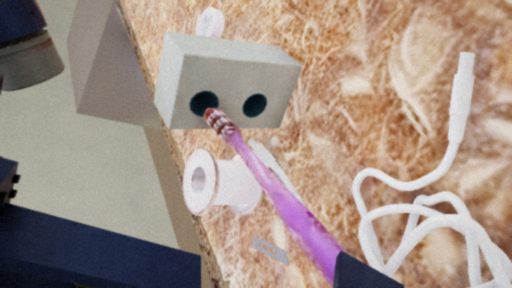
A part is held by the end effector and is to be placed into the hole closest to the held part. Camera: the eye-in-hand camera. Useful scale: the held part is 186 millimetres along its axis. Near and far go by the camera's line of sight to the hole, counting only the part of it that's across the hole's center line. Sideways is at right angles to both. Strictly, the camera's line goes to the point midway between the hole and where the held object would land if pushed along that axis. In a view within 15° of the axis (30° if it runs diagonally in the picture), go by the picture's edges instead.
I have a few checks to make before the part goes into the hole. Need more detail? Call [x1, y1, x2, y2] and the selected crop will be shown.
[180, 70, 280, 170]
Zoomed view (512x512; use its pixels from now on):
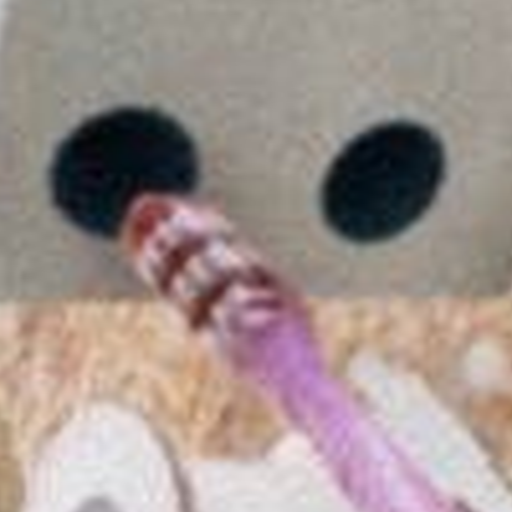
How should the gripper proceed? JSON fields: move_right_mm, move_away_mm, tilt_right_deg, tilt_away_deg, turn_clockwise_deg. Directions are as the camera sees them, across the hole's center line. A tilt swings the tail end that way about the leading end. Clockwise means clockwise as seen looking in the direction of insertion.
{"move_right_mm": -0.3, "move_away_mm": -4.8, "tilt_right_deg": -2, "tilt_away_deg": -2, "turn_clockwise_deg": 0}
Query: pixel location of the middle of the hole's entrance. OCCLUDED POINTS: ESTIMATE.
(125, 176)
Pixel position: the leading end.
(155, 213)
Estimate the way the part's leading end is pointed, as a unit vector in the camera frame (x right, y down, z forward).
[-0.51, -0.57, 0.65]
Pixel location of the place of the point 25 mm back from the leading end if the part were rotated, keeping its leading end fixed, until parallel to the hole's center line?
(235, 321)
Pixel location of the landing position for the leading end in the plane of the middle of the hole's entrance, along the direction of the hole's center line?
(145, 199)
